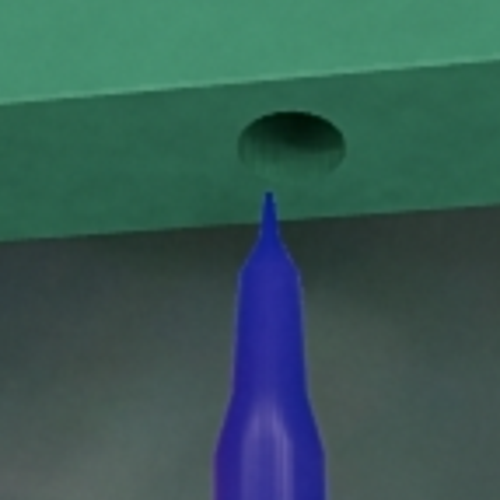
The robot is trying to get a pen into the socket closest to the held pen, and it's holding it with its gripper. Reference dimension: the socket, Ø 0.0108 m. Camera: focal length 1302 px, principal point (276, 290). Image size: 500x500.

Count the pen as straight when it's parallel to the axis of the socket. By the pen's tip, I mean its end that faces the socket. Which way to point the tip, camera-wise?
Away from the camera.

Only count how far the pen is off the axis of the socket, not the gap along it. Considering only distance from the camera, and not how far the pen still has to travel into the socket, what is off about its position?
It is too far from the camera

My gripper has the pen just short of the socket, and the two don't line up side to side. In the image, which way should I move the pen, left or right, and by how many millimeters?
Right, 2 mm
